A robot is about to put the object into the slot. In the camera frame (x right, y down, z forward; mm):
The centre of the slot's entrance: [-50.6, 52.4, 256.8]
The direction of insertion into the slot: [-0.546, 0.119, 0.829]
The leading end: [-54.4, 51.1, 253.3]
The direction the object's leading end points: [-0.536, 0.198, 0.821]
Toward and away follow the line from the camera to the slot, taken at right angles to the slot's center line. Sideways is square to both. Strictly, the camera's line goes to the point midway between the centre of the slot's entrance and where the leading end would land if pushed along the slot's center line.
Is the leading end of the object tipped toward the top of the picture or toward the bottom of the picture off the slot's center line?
down

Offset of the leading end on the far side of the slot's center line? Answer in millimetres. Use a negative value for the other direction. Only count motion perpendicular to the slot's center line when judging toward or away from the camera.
-5

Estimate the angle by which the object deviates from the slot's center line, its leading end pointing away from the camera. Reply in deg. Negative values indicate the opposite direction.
1
